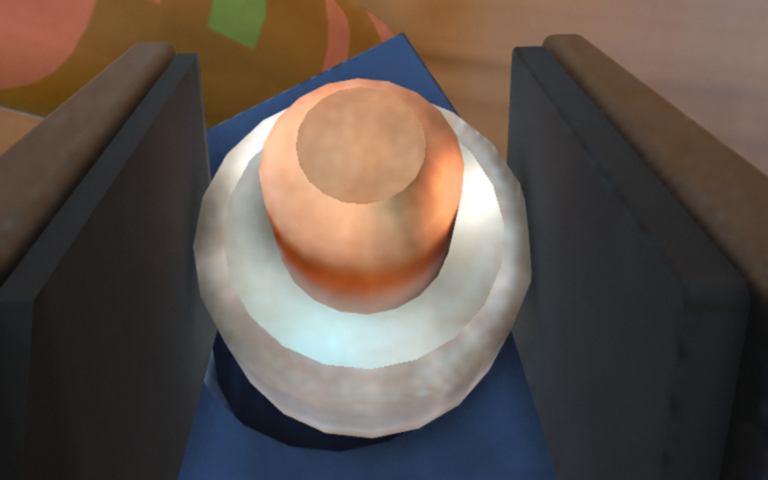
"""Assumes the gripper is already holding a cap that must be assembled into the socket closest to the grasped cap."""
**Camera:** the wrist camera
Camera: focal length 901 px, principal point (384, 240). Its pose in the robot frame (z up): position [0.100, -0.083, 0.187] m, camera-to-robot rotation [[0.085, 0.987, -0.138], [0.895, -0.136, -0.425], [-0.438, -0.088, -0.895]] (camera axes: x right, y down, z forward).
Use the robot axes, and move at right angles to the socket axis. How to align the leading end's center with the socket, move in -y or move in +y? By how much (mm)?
4 mm -y
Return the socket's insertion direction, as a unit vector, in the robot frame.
[0.20, -0.45, -0.87]
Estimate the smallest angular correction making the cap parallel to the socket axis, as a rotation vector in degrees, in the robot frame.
[0, 1, -1]
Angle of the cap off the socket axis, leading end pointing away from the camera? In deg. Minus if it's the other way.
-1
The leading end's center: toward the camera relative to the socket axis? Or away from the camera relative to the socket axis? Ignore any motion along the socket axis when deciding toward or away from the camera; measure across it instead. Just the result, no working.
toward
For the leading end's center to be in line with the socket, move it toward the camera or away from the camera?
away
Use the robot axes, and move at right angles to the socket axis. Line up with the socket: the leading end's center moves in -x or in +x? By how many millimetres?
3 mm -x
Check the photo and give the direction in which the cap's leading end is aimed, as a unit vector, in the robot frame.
[0.22, -0.45, -0.86]
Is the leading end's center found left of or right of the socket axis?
right
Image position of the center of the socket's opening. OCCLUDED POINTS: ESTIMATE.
(334, 295)
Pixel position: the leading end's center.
(366, 293)
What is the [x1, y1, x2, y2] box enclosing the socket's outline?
[183, 158, 485, 449]
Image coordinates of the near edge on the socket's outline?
(348, 451)
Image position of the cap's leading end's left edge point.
(223, 308)
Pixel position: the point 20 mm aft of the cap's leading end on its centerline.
(363, 226)
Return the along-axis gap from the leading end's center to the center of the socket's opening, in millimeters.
10
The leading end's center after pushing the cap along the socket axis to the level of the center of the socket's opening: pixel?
(366, 317)
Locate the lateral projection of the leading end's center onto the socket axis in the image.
(330, 270)
